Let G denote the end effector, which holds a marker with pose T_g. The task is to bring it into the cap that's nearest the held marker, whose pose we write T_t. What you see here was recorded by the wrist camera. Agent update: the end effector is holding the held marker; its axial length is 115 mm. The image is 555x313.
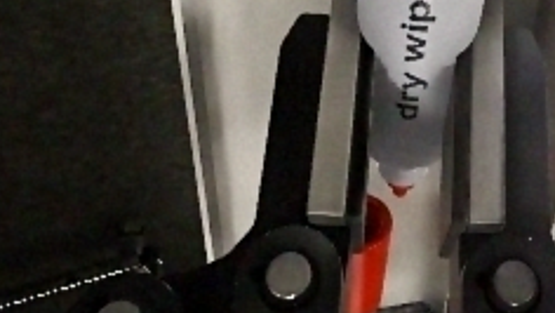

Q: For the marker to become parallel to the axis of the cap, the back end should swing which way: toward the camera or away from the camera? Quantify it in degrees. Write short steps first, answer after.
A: If it were straight, the marker would be seen about 41° from end-on
It's seen about 28° from end-on
Its back end leans 41 - 28 = 13° toward the camera, so its leading end points away from the camera
Final answer: away, 13°
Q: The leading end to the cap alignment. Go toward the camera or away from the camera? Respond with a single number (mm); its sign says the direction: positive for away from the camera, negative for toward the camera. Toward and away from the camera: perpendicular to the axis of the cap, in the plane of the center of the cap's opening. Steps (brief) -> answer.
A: Leading end at (399, 195), cap at (355, 219)
Gap along the axis ≈ 7.1 mm
Pushed straight in, it lands at (397, 217)
Its miss has a component of 3.5 px away from the camera
Scale that way ≈ 3.74 px/mm
Offset = 3.5 / 3.74 = 0.9 mm
Final answer: -0.9
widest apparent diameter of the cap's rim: 54 px
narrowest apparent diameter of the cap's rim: 43 px
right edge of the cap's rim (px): (382, 220)
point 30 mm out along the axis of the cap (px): (358, 117)
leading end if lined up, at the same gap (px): (356, 198)
